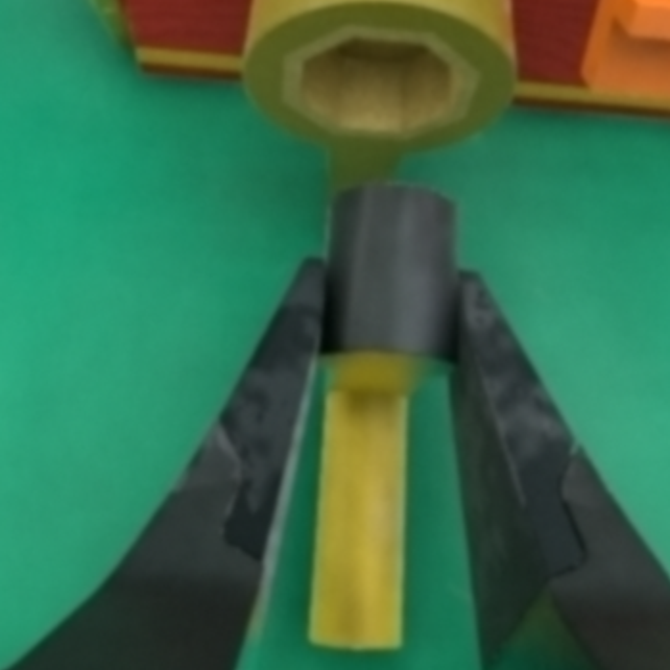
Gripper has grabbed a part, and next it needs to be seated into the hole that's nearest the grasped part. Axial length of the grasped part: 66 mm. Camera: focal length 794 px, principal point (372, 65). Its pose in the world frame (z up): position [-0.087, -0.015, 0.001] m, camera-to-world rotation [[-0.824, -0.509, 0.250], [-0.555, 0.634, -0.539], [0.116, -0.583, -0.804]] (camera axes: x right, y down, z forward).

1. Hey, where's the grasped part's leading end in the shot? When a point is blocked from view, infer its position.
(392, 206)

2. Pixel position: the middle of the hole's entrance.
(378, 88)

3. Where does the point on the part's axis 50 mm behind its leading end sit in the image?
(379, 533)

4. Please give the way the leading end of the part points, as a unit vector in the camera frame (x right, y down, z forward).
[0.05, -0.86, 0.51]

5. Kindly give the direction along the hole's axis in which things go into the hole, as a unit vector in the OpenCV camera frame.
[0.04, -0.81, 0.59]

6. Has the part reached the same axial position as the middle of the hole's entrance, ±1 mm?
No

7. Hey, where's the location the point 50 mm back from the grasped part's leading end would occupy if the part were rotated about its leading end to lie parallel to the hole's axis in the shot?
(384, 531)

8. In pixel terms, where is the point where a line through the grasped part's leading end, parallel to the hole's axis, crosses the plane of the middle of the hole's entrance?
(393, 132)

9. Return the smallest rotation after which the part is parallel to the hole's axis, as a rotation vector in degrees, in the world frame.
[4, 3, 0]

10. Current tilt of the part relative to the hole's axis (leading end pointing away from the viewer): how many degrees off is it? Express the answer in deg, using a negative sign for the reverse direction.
-5.2

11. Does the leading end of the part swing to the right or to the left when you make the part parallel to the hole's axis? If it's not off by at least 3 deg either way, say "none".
none

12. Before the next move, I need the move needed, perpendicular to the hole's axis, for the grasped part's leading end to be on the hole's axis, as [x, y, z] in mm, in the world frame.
[3.9, 2.4, 13.9]

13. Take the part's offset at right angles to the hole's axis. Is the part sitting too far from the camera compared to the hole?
Yes

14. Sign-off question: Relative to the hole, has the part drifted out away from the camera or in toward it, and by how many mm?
Out away from the camera, 14.4 mm

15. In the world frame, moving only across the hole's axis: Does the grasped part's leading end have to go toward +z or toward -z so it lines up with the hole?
+z

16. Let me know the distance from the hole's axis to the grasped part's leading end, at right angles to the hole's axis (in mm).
14.7 mm
